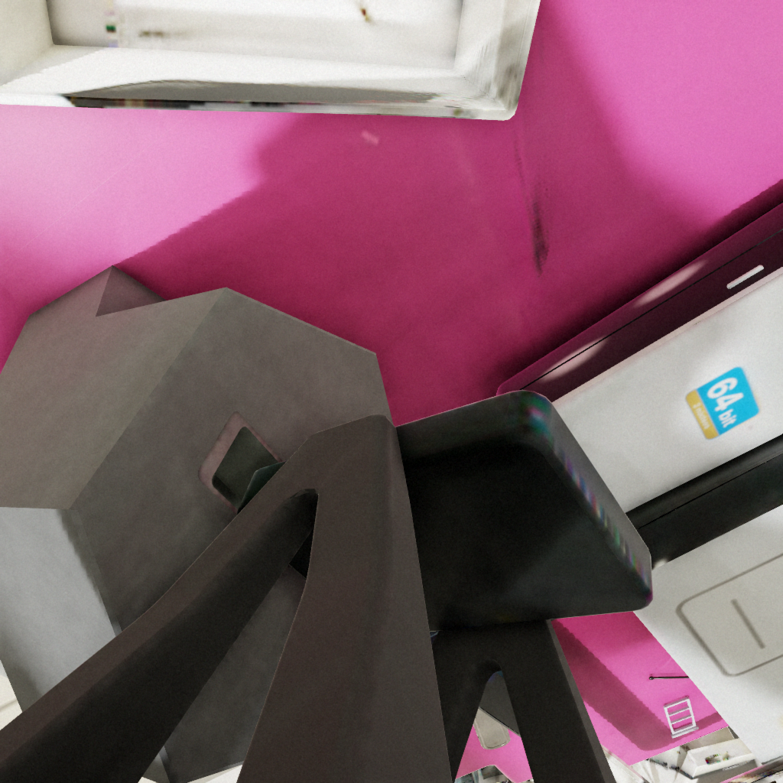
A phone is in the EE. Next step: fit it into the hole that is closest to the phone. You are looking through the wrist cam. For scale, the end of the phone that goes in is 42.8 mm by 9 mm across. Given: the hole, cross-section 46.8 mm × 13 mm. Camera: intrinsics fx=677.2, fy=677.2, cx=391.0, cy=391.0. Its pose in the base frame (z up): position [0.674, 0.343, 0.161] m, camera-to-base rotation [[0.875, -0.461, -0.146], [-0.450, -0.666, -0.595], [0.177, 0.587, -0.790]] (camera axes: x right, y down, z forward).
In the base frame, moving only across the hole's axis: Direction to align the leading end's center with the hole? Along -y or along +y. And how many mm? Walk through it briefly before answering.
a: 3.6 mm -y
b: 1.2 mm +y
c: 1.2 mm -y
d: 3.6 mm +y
Move toward the bottom of the picture ≈ -6.4 mm, along [-0.47, -0.49, 0.74]
Move to the far side ≈ 5.0 mm, along [0.26, -0.87, -0.41]
y: -6.4 × -0.49 + 5.0 × -0.87 = -1.2 mm
Answer: c
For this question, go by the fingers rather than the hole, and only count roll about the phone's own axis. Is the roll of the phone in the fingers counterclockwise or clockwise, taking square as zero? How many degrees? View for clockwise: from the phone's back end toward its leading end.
clockwise, 1°
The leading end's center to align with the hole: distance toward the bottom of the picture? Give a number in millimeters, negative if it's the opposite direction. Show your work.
Leading end at (313, 560), hole at (297, 524)
Gap along the axis ≈ 9.0 mm
Pushed straight in, it lands at (277, 557)
Its miss has a component of 33.9 px toward the bottom of the picture
Scale that way ≈ 5.32 px/mm
Offset = 33.9 / 5.32 = 6.4 mm
Answer: -6.4
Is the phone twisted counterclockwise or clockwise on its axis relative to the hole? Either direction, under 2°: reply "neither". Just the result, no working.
neither
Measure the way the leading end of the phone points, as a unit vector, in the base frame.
[-0.91, -0.13, -0.40]
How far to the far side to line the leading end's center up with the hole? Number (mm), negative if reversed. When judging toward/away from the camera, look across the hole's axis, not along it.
5.0
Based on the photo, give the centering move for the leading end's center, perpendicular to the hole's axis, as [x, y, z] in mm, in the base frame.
[4.3, -1.2, -6.7]
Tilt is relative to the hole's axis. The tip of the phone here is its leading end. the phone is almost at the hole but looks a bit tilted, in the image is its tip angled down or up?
its tip is angled down.
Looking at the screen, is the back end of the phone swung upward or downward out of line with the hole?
upward
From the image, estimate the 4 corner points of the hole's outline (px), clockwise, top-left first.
(243, 423), (365, 557), (344, 611), (209, 482)
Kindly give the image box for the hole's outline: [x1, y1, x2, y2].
[209, 423, 365, 611]
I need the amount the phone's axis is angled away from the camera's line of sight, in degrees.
49°
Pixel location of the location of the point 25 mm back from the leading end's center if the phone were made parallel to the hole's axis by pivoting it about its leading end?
(433, 570)
